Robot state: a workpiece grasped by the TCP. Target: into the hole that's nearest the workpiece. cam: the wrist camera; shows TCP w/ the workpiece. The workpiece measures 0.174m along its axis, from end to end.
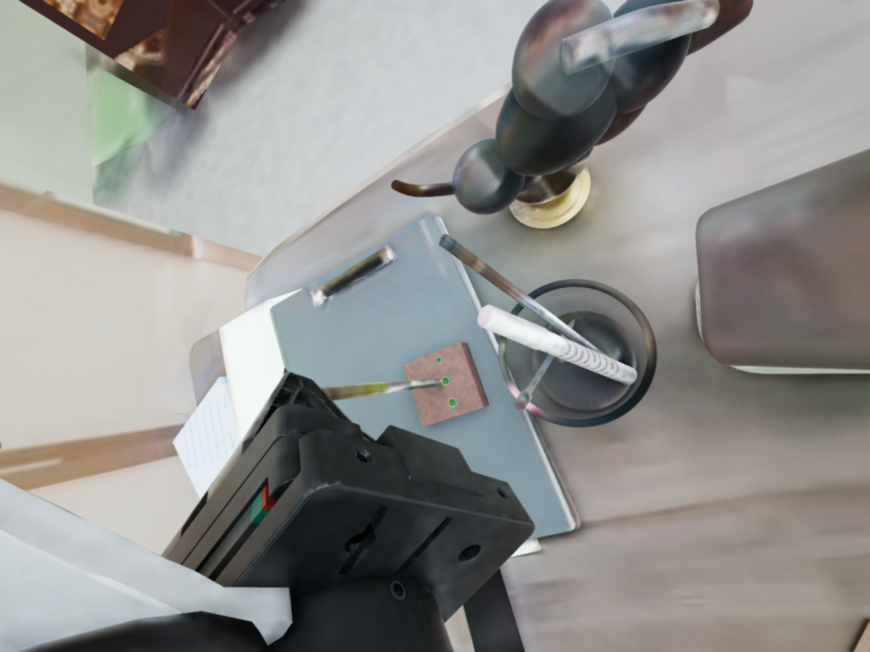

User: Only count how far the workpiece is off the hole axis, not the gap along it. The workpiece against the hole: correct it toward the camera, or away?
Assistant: away
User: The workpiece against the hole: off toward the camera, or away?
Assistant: toward the camera
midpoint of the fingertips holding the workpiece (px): [292, 389]
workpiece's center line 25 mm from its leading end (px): [432, 382]
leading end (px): [443, 381]
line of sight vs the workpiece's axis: 22°
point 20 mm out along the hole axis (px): [436, 382]
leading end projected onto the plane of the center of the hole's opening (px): [447, 380]
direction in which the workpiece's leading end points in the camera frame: [0.40, 0.10, 0.91]
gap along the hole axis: 7.8 mm
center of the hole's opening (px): [445, 381]
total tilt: 0°
